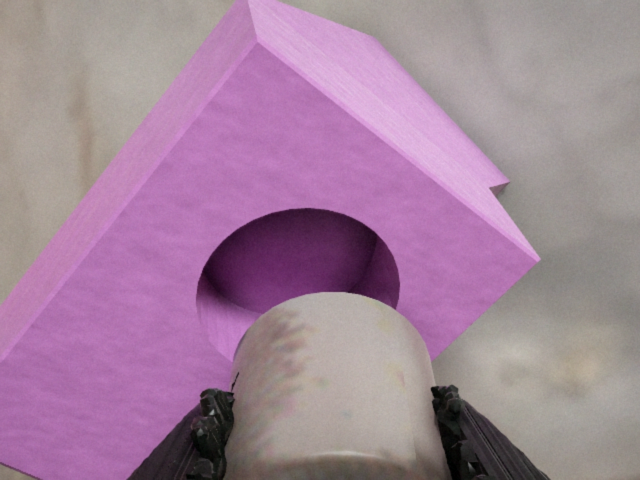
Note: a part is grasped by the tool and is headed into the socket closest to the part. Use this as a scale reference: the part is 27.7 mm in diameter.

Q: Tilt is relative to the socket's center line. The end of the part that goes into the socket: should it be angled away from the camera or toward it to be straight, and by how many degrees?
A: Toward the camera, 2°

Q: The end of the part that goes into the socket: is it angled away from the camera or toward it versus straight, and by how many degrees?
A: Away from the camera, 2°

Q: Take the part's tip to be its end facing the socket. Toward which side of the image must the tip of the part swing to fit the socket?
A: Left

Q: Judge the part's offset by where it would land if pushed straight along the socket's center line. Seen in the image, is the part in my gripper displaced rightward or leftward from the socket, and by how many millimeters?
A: Rightward, 2.2 mm

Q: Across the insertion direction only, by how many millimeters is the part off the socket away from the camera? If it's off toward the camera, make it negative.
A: +2.1 mm
